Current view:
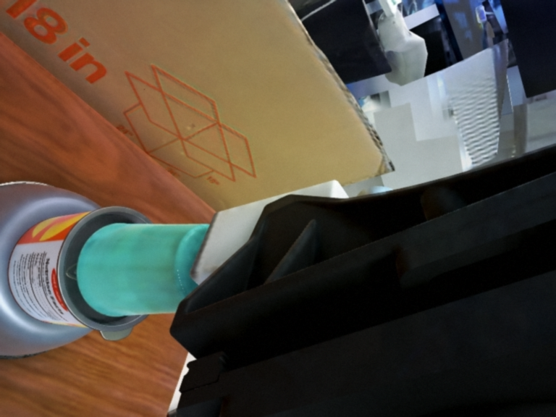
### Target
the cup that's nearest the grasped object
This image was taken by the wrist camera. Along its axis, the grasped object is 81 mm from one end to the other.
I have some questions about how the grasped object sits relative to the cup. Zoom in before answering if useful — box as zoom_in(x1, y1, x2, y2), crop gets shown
zoom_in(130, 190, 300, 360)
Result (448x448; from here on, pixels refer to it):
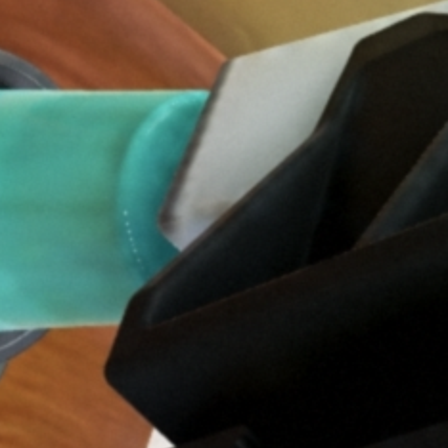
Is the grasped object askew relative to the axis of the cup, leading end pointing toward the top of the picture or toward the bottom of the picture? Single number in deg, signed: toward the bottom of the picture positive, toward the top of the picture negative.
11.4
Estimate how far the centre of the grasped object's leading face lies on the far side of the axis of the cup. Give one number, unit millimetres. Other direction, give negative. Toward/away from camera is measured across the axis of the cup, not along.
0.0
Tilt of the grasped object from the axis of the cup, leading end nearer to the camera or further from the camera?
nearer
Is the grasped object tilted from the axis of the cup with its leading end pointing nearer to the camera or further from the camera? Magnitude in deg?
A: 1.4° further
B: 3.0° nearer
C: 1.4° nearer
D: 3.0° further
B
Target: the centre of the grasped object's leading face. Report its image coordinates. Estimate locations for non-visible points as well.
(257, 203)
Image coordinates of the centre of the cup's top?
(213, 204)
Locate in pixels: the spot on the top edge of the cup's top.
(213, 90)
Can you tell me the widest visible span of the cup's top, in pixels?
229
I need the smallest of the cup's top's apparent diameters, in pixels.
162
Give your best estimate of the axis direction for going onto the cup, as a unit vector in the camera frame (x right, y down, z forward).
[-0.81, 0.09, 0.58]
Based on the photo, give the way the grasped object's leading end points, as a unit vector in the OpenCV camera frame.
[-0.82, 0.28, 0.50]
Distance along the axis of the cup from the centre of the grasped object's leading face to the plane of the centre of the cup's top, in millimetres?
10.0 mm
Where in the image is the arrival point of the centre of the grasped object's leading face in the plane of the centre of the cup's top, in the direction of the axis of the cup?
(213, 204)
